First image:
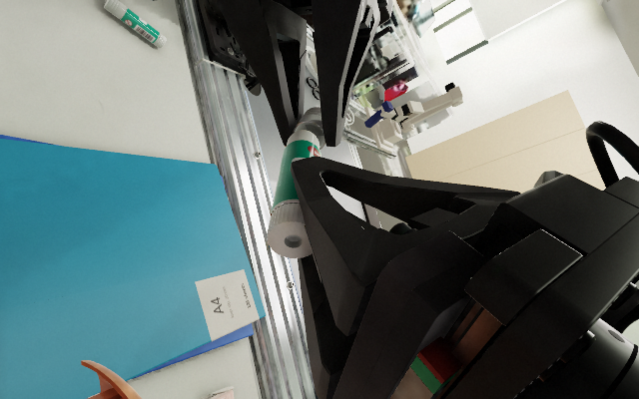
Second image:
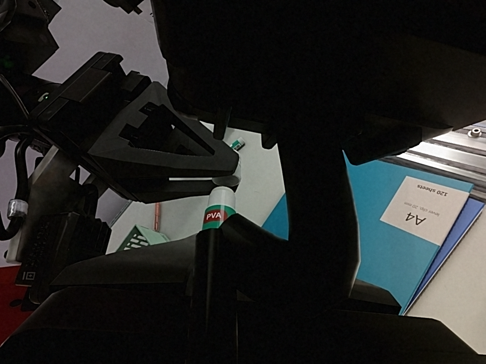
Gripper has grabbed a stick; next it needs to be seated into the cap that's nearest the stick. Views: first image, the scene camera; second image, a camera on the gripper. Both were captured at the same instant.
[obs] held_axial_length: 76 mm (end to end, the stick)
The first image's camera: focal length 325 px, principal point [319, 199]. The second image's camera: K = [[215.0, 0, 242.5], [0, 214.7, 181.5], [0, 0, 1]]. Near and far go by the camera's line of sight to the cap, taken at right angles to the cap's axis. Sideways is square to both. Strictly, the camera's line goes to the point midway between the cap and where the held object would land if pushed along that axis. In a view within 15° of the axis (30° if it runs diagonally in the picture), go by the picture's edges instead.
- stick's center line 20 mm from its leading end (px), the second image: [220, 219]

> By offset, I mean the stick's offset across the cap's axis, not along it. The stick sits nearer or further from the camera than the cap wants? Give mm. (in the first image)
Nearer, 1.3 mm.

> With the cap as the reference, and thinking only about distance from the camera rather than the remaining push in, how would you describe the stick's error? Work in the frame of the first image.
Closer to the camera than the target
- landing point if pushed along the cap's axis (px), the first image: [308, 134]
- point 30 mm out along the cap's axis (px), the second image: [223, 223]
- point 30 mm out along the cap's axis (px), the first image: [292, 165]
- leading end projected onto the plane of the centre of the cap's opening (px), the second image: [223, 180]
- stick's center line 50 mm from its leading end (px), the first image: [297, 198]

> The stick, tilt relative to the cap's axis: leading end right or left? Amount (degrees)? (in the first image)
left, 11.6°
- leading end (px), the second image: [222, 193]
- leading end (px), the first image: [303, 142]

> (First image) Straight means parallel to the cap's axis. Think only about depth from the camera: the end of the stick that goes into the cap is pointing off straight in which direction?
Away from the camera

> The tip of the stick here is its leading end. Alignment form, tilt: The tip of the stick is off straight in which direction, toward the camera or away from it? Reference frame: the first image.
The tip is off straight by 8.8° away from the camera.
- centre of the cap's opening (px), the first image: [309, 136]
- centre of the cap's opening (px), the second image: [226, 180]
